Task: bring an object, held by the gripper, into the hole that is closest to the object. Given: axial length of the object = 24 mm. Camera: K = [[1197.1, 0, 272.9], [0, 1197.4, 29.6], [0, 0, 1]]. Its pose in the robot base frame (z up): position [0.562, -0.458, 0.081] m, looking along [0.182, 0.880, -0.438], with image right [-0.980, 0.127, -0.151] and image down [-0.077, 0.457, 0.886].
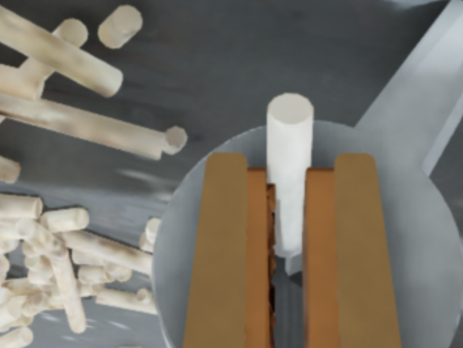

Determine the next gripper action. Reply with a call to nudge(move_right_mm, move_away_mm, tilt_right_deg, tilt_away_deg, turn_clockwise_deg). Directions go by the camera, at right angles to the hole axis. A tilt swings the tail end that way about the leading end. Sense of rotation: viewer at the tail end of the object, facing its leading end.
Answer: nudge(3.1, 0.8, 3, -18, 0)
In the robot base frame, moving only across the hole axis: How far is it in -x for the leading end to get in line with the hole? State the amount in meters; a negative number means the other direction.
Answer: +0.003
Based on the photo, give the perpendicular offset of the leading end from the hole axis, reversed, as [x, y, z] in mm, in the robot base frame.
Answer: [-3.0, 0.5, -0.8]
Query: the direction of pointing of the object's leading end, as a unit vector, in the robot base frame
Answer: [0.09, 0.95, 0.31]
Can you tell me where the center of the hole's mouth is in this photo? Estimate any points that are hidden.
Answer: [309, 264]
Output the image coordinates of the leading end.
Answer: [286, 241]
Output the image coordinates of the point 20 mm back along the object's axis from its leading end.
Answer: [289, 131]
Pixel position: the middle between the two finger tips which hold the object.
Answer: [289, 188]
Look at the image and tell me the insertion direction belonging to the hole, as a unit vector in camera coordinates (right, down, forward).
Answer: [-0.02, 0.44, 0.90]
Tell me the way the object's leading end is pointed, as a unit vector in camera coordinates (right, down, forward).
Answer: [-0.01, 0.70, 0.72]
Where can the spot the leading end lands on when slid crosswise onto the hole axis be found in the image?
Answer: [313, 239]
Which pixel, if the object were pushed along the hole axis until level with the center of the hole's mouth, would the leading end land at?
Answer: [283, 267]
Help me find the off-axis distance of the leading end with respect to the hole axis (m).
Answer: 0.003 m
